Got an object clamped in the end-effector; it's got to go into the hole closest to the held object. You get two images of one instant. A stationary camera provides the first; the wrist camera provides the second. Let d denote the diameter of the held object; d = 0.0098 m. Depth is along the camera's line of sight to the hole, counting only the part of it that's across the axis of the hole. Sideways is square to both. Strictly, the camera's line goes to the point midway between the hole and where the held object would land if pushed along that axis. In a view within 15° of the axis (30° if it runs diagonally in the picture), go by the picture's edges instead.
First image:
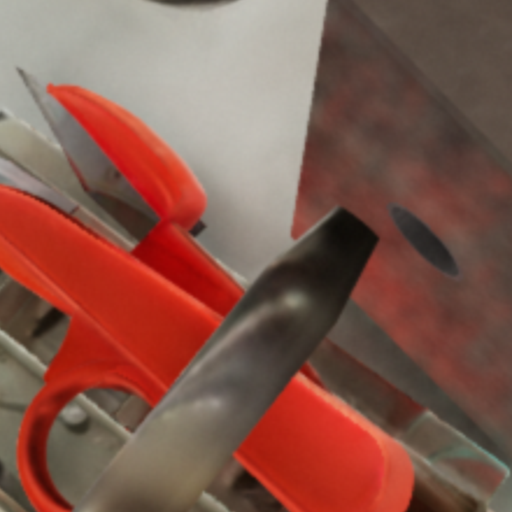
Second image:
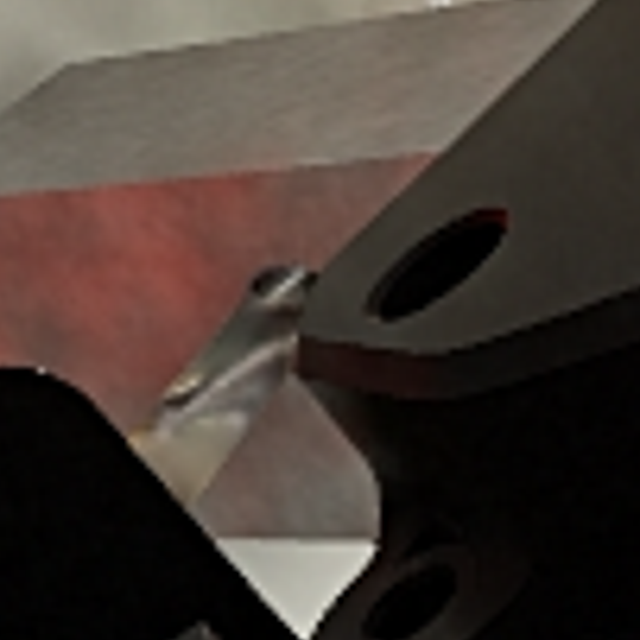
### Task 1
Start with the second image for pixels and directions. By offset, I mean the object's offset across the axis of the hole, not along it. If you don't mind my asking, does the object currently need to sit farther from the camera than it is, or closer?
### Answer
farther
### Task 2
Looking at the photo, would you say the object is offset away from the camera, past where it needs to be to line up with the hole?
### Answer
No
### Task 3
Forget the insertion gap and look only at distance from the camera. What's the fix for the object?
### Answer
Move it away from the camera.
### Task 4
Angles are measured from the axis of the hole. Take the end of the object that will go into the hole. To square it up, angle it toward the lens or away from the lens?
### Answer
Away from the lens
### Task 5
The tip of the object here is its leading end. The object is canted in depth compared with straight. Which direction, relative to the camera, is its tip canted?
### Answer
Toward the camera
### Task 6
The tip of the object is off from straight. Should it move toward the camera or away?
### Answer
away
